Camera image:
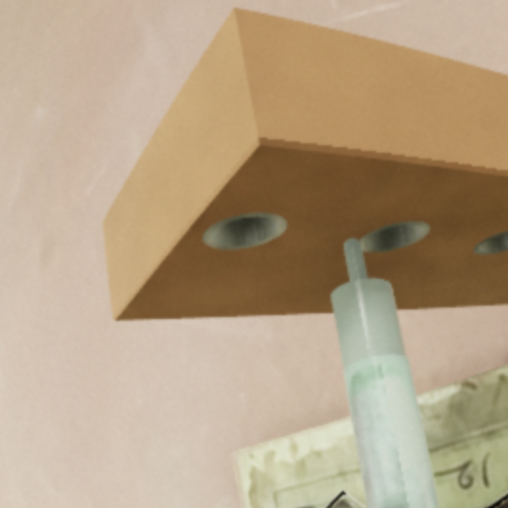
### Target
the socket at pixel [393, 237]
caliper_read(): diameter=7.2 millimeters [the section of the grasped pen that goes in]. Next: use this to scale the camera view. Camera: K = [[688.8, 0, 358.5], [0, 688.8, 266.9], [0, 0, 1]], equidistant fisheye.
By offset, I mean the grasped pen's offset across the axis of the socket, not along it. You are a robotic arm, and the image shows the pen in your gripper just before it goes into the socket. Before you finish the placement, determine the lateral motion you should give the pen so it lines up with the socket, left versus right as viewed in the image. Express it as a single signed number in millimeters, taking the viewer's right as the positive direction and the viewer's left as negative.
+5 mm
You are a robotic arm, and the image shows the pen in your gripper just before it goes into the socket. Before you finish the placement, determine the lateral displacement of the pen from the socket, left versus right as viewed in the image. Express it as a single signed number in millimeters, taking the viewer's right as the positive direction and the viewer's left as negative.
-5 mm
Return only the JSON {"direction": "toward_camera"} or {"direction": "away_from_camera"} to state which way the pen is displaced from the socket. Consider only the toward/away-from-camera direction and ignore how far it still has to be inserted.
{"direction": "toward_camera"}
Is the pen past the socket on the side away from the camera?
No
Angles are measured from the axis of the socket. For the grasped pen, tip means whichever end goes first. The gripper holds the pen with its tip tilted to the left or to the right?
The tip is tilted to the right.
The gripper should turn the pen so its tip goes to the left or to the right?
So the tip goes to the left.
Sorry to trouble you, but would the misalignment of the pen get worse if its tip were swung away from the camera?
Yes
